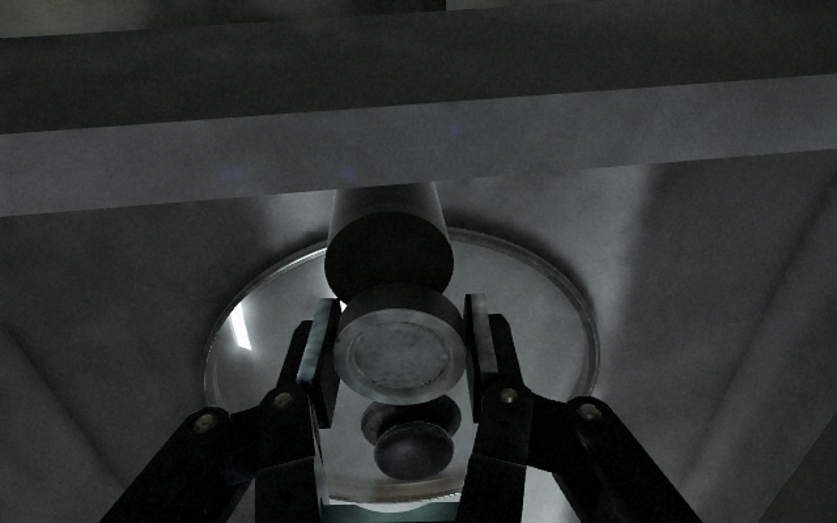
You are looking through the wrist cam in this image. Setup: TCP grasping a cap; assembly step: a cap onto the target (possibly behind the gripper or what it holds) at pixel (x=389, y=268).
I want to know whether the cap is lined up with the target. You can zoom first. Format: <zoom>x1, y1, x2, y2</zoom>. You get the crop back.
<zoom>330, 190, 630, 490</zoom>
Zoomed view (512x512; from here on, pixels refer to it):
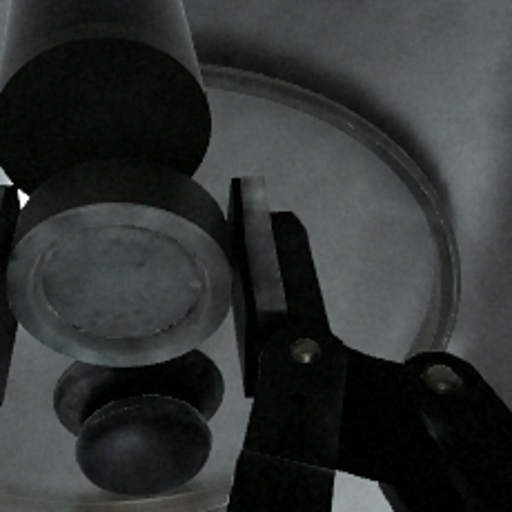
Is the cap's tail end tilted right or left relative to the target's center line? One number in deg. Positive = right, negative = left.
-5.8
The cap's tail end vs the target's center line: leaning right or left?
Left
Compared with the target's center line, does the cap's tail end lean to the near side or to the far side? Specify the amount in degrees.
0.1° to the far side
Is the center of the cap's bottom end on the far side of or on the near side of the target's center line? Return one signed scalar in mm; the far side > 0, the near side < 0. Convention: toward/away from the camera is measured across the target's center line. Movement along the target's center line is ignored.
20
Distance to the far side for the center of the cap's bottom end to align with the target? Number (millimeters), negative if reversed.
-20
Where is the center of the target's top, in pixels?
[102, 134]
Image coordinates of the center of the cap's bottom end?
[122, 243]
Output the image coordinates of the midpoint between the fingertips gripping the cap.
[124, 209]
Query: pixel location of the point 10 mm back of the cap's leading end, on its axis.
[120, 281]
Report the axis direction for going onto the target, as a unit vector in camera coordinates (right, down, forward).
[-0.09, -0.56, 0.82]
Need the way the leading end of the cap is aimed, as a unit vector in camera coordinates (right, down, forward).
[0.01, -0.57, 0.82]
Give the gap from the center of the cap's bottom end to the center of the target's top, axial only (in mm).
8
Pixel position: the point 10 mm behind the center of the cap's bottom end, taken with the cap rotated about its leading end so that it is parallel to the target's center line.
[126, 281]
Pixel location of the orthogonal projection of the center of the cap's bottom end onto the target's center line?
[104, 160]
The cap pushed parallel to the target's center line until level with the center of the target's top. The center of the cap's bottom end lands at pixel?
[120, 215]
